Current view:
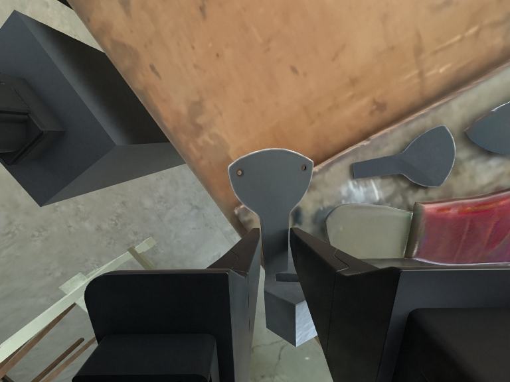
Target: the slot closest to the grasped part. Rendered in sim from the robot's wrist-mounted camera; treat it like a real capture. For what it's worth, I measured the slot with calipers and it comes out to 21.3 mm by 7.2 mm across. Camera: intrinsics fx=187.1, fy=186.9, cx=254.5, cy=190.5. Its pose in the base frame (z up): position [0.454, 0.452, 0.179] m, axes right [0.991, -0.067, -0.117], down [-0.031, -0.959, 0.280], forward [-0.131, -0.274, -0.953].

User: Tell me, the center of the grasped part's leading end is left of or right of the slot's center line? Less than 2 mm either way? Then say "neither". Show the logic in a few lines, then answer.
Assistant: Leading end at (276, 273), slot at (292, 277)
Gap along the axis ≈ 5.3 mm
Pushed straight in, it lands at (276, 280)
Its miss has a component of 15.9 px left
Scale that way ≈ 1.65 px/mm
Offset = 15.9 / 1.65 = 9.6 mm
So: left

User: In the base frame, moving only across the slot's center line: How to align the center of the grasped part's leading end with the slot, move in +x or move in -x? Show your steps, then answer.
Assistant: Move right ≈ 9.6 mm, along [1.00, 0.00, 0.02]
Move away from the camera ≈ 2.9 mm, along [0.02, 0.00, -1.00]
x: 9.6 × 1.0 + 2.9 × 0.02 = 9.7 mm
So: +x

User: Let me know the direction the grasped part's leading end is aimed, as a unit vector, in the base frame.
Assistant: [0.00, -1.00, 0.08]

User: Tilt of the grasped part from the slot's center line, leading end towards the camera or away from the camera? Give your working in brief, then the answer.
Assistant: Leading end at (276, 273)
50 mm back along its center line: (273, 191)
If it were straight, that would be at (273, 193)
The difference has a component of 2.1 px away from the camera
At about 0.54 px/mm, that's 2.1 / 0.54 = 3.9 mm
Its rear end leans asin(3.9 / 50) = 4° that way, so its leading end points towards the camera
So: towards

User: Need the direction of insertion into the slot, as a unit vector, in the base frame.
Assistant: [0.00, -1.00, 0.00]

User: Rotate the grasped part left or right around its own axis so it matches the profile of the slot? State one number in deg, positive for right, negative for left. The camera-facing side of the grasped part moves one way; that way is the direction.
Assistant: -23

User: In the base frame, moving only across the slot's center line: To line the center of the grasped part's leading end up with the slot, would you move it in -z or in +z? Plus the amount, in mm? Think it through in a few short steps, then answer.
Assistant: Move right ≈ 9.6 mm, along [1.00, 0.00, 0.02]
Move away from the camera ≈ 2.9 mm, along [0.02, 0.00, -1.00]
z: 9.6 × 0.02 + 2.9 × -1.0 = -2.7 mm
So: -z, 2.7 mm

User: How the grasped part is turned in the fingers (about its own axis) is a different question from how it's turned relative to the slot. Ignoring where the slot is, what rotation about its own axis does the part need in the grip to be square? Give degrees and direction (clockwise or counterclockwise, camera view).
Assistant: 16° clockwise

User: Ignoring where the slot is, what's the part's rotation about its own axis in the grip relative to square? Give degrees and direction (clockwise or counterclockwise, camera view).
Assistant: 16° counterclockwise

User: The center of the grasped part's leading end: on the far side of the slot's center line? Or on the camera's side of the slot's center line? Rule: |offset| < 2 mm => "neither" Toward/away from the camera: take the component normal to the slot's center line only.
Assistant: camera's side

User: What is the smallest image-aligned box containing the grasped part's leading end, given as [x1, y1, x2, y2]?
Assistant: [265, 269, 287, 276]

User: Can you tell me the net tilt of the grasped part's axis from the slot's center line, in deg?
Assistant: 5°
